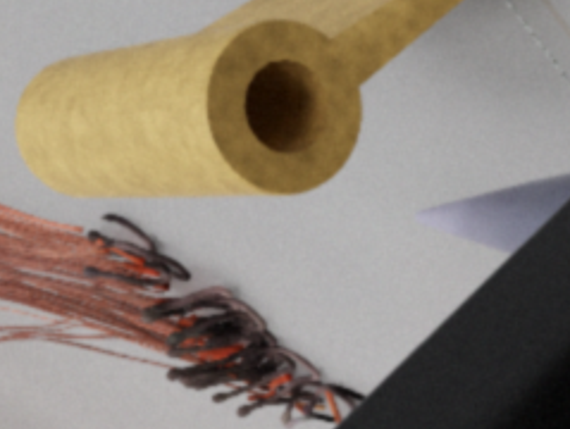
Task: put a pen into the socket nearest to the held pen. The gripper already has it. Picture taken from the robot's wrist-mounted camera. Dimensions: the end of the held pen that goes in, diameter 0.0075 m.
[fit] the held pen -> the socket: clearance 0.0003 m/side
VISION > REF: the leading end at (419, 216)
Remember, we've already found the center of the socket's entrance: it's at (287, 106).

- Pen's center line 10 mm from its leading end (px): (520, 220)
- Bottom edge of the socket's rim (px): (290, 154)
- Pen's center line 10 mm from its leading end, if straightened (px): (514, 217)
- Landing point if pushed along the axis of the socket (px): (197, 215)
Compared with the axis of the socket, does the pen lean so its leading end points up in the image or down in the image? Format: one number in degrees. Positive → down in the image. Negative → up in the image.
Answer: -1.3
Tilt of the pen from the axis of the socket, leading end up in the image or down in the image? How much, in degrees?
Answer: 1.3° up
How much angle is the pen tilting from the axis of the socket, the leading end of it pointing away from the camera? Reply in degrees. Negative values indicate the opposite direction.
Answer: -2.5
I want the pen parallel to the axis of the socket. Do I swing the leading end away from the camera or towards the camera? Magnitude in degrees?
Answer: 2.5° away
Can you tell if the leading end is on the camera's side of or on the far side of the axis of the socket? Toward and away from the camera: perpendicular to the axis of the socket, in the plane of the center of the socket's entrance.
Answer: Camera's side
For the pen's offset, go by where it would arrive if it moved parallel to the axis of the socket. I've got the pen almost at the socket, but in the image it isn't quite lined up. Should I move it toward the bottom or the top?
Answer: top
